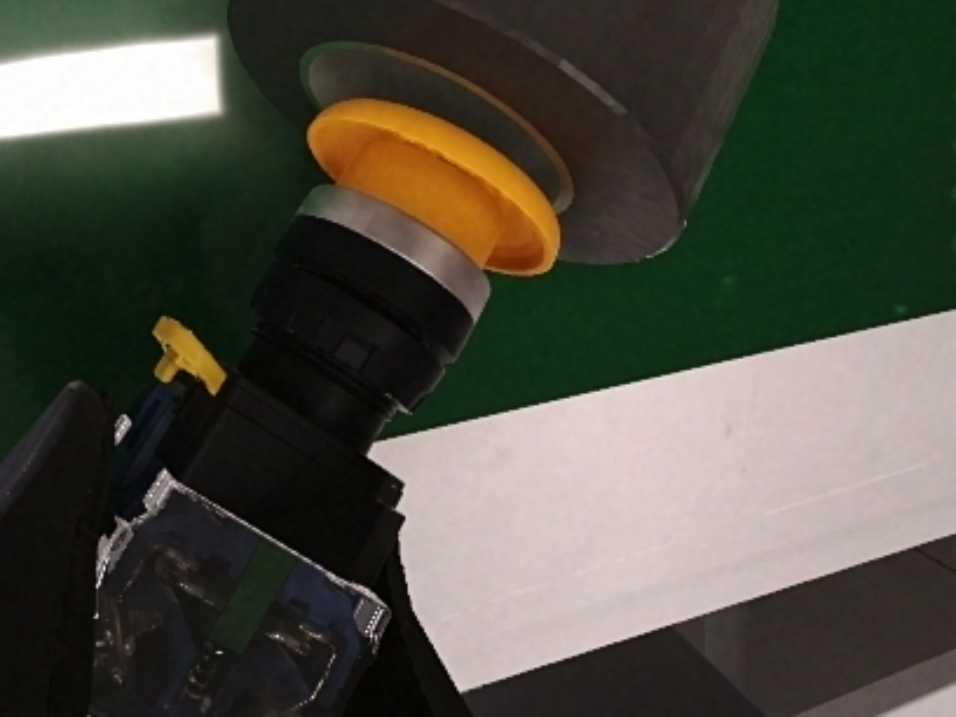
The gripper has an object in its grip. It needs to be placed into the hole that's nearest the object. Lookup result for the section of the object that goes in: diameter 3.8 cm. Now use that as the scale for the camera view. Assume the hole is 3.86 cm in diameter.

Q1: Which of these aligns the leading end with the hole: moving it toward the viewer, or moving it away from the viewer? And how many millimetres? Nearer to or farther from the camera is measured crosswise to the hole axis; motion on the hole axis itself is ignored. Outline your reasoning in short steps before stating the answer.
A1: Leading end at [439, 168], hole at [425, 137]
Gap along the axis ≈ 2.1 mm
Pushed straight in, it lands at [446, 156]
Its miss has a component of 6.7 px away from the viewer
Scale that way ≈ 2.65 px/mm
Offset = 6.7 / 2.65 = 2.5 mm
Answer: Toward, 2.5 mm

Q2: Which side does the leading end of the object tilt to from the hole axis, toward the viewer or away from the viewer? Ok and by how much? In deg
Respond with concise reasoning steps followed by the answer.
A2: If it were straight, the object would be seen about 69° from end-on
It's seen about 68° from end-on
Its back end leans 69 - 68 = 1° toward the viewer, so its leading end points away from the viewer
Answer: Away, 1 degree

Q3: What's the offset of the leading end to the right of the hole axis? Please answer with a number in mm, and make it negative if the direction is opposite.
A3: 3.8
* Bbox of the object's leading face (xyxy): [333, 90, 560, 236]
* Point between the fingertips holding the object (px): [209, 505]
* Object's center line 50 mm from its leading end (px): [253, 491]
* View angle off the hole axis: 68 degrees
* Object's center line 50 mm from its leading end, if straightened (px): [256, 491]
